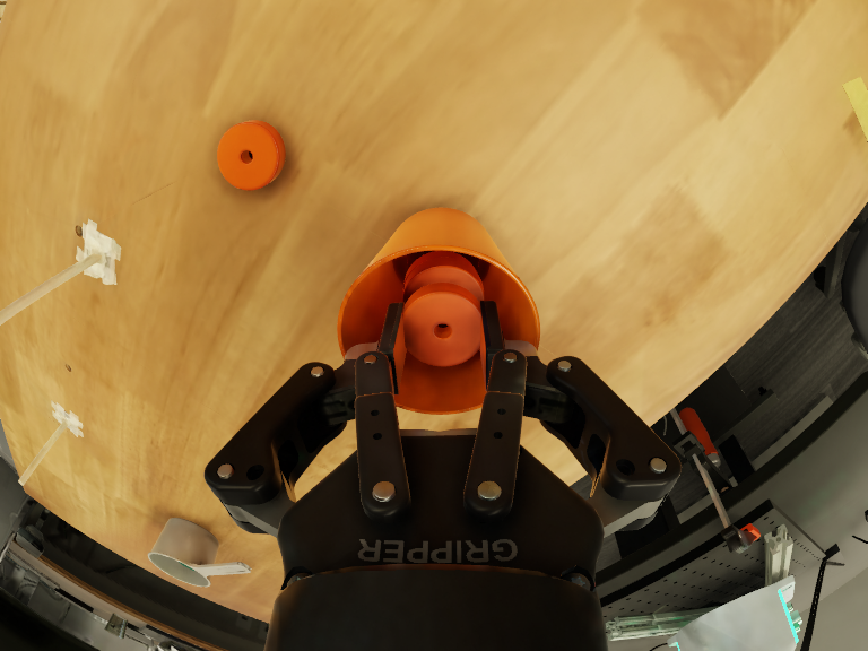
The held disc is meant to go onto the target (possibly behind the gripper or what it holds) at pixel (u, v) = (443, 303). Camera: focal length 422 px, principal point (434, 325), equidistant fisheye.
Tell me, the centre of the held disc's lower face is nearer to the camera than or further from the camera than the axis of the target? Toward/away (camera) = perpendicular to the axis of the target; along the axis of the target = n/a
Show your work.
Leading end at (443, 320), target at (443, 303)
Gap along the axis ≈ 3.3 mm
Pushed straight on, it lands at (443, 316)
Its miss has a component of 12.9 px further from the camera
Scale that way ≈ 1.93 px/mm
Offset = 12.9 / 1.93 = 6.7 mm
So: further
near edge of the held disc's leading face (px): (443, 281)
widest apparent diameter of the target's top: 83 px
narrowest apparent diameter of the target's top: 72 px
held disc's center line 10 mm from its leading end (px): (442, 331)
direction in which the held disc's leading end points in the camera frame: [0.03, -0.48, 0.88]
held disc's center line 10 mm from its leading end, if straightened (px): (442, 332)
